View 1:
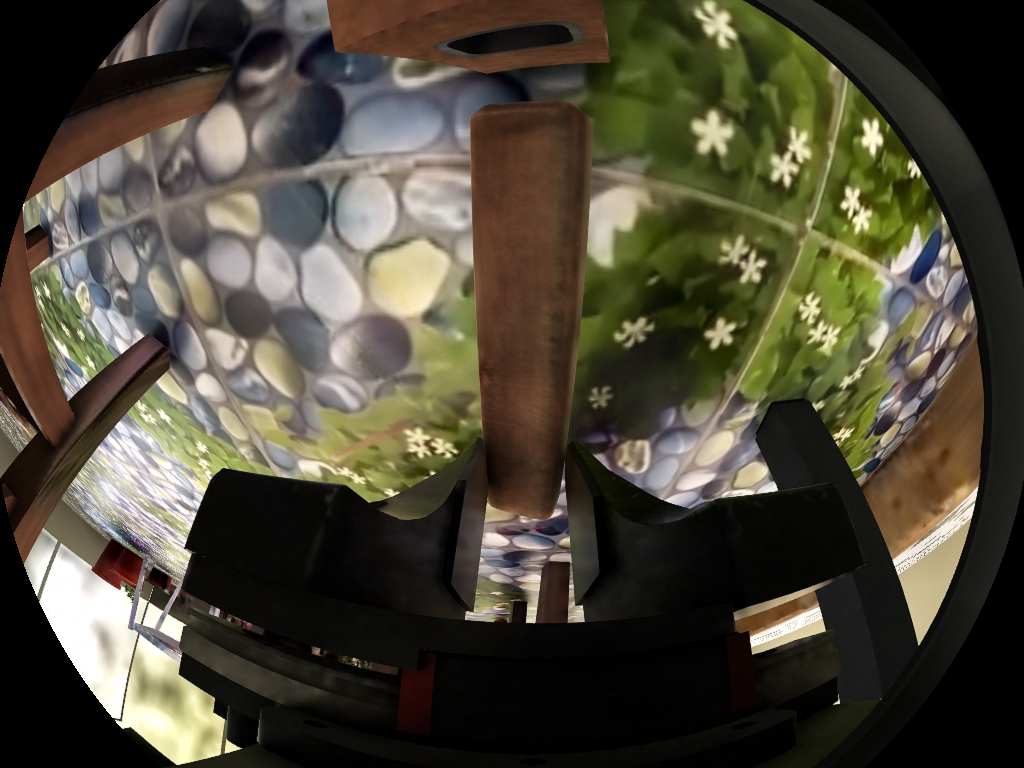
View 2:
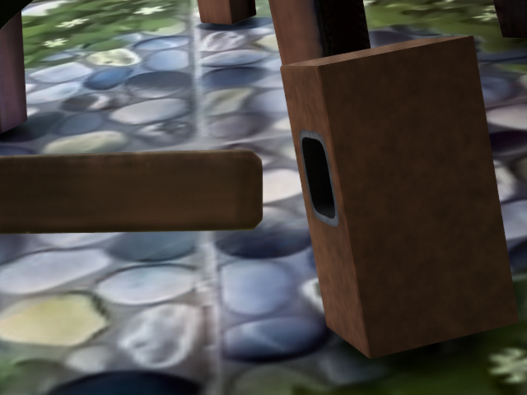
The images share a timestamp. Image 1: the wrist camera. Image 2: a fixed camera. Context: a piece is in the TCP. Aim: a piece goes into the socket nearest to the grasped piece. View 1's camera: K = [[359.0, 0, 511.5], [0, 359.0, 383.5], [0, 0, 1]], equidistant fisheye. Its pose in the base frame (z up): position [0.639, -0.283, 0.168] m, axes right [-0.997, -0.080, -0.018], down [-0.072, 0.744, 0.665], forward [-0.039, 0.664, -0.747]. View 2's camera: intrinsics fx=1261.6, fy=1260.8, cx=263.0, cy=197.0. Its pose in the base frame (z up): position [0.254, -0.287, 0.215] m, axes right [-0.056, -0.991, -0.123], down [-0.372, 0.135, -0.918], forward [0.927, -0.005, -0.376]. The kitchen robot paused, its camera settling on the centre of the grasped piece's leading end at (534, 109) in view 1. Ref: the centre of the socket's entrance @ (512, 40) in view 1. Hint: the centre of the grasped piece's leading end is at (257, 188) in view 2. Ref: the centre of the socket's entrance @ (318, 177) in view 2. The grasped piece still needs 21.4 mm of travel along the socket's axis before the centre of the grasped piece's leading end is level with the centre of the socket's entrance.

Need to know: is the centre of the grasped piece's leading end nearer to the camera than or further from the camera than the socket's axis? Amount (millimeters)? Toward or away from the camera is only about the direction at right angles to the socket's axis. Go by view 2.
nearer, 4 mm
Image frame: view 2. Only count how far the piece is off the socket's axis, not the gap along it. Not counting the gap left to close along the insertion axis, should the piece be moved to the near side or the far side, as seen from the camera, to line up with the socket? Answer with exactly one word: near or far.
far
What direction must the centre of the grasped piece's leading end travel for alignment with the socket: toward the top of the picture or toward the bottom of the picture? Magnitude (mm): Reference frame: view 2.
0 mm
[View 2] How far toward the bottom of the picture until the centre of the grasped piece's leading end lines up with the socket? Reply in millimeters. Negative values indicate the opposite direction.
0
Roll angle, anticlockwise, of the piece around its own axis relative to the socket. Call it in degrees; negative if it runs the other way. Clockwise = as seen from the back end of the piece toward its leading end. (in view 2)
3
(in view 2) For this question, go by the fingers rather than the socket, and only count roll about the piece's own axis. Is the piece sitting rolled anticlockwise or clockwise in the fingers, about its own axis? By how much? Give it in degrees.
anticlockwise, 17 deg
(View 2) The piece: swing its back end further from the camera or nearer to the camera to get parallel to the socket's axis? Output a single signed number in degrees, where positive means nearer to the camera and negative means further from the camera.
3
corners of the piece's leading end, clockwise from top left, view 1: (469, 104), (577, 99), (590, 117), (501, 117)
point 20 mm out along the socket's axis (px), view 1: (521, 105)
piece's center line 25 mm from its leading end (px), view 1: (533, 195)
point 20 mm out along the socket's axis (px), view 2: (260, 189)
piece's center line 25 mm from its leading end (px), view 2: (181, 189)
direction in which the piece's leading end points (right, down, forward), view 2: [0.99, -0.01, 0.14]
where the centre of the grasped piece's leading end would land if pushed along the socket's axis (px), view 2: (320, 175)
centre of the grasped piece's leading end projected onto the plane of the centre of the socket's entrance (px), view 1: (524, 37)
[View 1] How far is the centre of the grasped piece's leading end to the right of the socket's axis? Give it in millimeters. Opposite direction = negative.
3
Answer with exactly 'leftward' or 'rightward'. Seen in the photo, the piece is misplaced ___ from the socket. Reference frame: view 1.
rightward
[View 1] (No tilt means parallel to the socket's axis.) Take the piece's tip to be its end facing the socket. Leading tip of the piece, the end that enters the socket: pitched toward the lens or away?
Away
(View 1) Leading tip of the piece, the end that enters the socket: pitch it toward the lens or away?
Toward the lens
